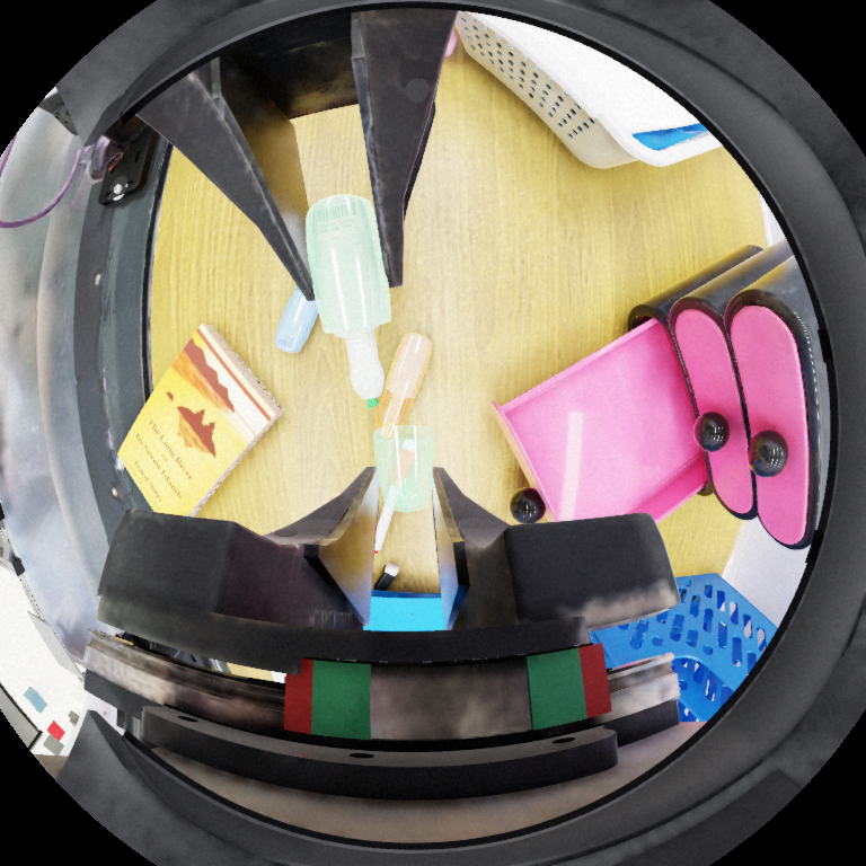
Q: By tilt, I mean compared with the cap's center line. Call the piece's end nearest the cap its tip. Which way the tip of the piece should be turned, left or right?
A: It should be turned to the left.

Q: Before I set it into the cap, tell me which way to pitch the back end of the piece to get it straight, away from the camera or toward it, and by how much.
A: Away from the camera by 3°

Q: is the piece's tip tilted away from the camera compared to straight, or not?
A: yes

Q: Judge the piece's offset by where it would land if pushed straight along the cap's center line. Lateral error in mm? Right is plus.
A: -11.6 mm

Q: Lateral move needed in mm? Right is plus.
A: 11.6 mm

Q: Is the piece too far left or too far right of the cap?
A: left
